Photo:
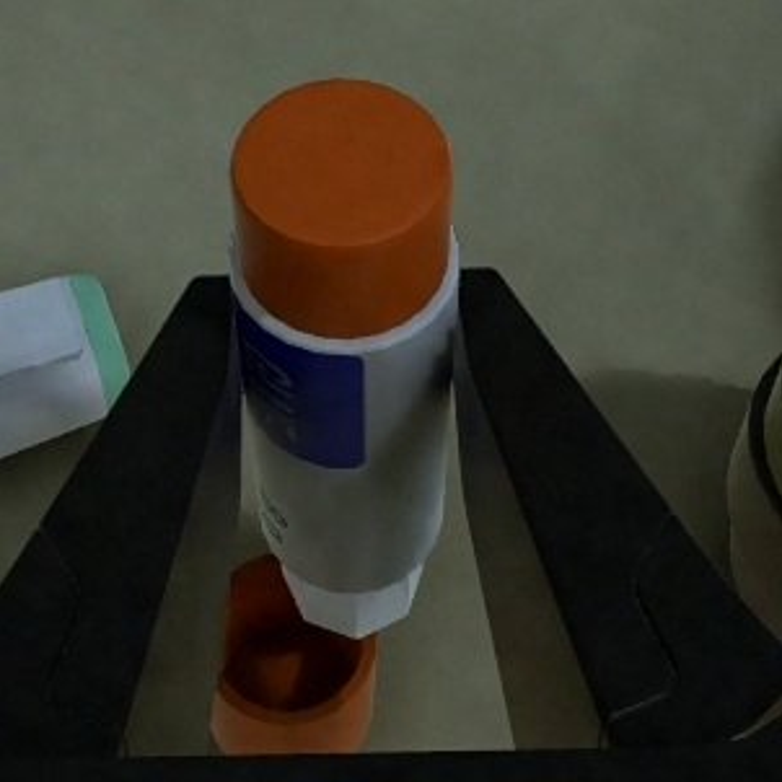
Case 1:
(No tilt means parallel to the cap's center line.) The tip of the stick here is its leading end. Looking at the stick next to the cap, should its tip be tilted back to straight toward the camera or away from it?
Its tip should be tilted back toward the camera.
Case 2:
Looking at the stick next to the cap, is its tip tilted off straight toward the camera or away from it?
Its tip is tilted off away from the camera.
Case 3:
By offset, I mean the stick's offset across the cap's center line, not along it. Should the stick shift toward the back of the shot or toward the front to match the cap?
Toward the front
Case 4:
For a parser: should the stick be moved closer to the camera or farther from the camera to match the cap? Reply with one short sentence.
It should be moved closer to the camera.
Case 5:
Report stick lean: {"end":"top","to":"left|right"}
{"end":"top","to":"left"}
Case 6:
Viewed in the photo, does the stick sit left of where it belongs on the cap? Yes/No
No
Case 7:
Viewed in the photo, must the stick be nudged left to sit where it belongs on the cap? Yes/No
Yes
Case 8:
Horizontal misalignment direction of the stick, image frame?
right
